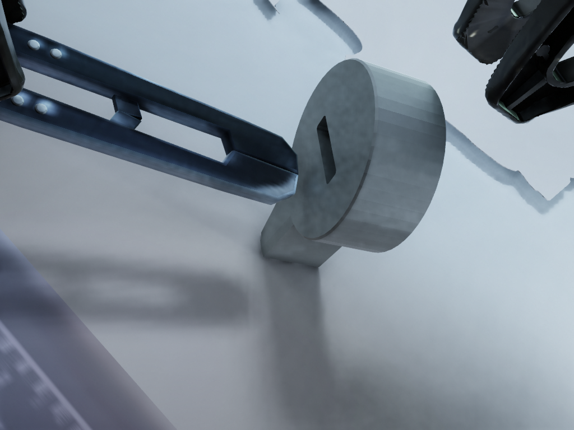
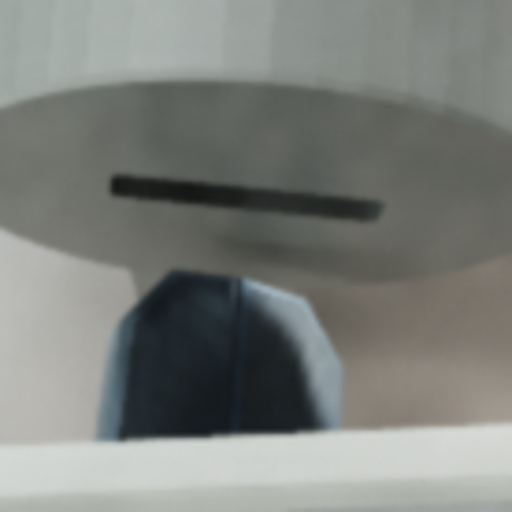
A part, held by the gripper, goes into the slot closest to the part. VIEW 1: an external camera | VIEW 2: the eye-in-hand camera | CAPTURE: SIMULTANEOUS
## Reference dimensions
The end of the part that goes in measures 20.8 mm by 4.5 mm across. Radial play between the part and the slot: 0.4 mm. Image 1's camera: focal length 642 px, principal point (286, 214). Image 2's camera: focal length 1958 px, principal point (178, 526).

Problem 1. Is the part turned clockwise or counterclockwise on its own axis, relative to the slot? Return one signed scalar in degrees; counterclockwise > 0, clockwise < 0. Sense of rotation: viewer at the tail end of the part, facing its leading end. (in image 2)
-15

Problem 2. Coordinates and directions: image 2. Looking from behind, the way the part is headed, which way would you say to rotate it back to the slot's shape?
Counterclockwise.

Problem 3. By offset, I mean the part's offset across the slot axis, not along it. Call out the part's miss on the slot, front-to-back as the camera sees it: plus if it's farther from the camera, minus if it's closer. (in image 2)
+12.4 mm

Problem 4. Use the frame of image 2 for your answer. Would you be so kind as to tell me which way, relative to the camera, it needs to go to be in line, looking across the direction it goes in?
Toward the camera

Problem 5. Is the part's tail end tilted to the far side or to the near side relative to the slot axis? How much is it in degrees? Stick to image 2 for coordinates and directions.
Near side, 8°

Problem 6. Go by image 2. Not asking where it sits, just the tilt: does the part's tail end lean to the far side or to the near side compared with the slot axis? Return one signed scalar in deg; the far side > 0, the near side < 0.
-8
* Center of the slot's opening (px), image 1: (325, 148)
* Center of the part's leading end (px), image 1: (295, 177)
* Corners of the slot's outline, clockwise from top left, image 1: (325, 114), (336, 172), (326, 185), (316, 127)
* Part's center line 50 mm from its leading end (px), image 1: (122, 114)
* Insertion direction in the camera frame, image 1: [0.90, 0.19, 0.38]
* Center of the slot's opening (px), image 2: (246, 198)
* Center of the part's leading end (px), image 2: (232, 283)
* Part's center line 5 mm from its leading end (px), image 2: (228, 337)
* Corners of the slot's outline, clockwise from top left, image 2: (112, 173), (388, 202), (375, 222), (108, 195)
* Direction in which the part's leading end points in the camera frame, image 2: [0.07, -0.95, 0.29]
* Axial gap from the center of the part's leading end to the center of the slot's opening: 3.4 mm
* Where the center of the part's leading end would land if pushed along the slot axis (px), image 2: (234, 245)
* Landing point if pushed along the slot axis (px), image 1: (305, 179)
